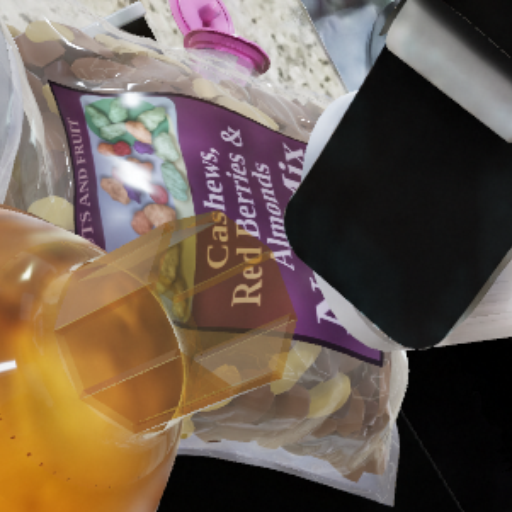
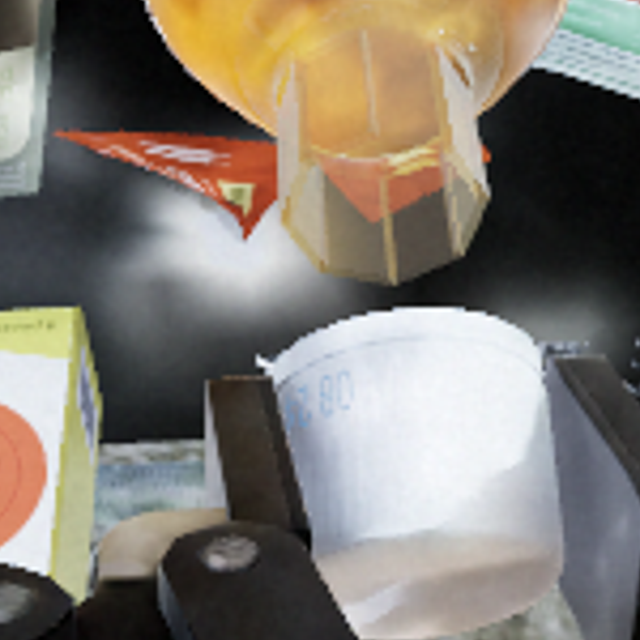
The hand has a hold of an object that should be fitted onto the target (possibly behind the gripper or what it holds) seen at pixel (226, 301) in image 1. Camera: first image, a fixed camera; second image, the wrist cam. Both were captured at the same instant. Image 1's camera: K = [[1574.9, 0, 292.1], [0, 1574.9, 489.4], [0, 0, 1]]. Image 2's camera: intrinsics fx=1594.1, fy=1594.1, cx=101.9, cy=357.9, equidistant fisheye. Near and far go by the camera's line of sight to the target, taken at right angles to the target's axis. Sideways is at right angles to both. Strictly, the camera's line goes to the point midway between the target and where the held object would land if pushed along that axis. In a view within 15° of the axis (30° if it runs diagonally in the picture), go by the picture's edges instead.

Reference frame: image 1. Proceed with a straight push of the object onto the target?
No. Tilt the object's rear end 12 degrees up in the image and 3 degrees towards the camera, pivoting on its leading end. Move the object 1 mm down in the image. Then slide it straight on.
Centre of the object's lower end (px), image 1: [379, 222]
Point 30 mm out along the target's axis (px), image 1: [391, 224]
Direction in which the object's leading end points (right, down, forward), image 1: [-0.78, 0.06, 0.62]
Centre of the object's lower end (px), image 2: [402, 384]
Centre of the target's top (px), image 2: [384, 212]
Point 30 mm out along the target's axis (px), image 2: [405, 397]
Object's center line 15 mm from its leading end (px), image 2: [415, 509]
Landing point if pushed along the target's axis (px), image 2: [381, 206]
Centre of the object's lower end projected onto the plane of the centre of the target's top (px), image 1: [221, 297]
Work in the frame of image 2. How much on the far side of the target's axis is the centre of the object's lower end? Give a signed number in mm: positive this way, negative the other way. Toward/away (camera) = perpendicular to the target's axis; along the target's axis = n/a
-1
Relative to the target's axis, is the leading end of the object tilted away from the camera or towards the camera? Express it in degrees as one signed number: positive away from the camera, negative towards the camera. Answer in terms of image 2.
-12
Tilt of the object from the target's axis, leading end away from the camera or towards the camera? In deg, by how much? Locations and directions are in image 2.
Towards, 12 degrees
